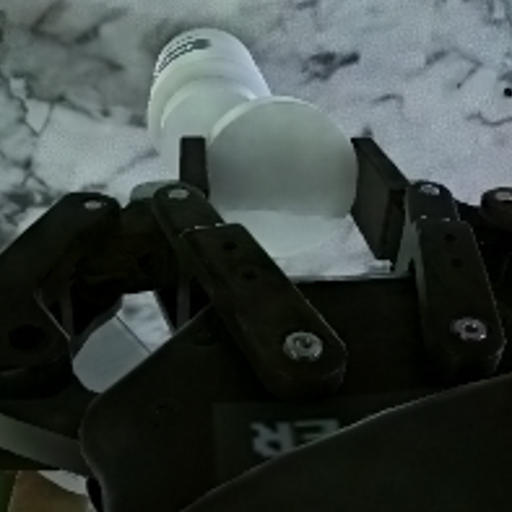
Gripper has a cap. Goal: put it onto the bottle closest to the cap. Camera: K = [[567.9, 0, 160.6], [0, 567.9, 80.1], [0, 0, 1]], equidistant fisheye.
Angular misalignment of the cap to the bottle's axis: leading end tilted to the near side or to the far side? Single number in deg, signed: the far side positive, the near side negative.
10

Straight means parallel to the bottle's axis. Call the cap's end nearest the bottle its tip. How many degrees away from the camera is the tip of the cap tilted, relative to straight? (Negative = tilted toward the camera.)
10°

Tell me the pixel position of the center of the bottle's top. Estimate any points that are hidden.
(215, 142)

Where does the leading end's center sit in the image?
(273, 171)

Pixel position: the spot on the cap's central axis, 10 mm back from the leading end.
(279, 180)

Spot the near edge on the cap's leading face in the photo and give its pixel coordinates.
(254, 98)

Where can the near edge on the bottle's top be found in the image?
(200, 91)

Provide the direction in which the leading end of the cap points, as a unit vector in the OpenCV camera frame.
[0.03, -0.09, 1.00]

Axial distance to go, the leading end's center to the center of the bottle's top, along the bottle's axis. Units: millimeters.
Hard to tell at this size: probably 31 to 52 mm. A closer look would help.

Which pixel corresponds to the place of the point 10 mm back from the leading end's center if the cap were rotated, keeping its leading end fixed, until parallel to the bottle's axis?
(279, 185)

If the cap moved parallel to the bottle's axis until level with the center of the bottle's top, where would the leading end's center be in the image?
(259, 131)
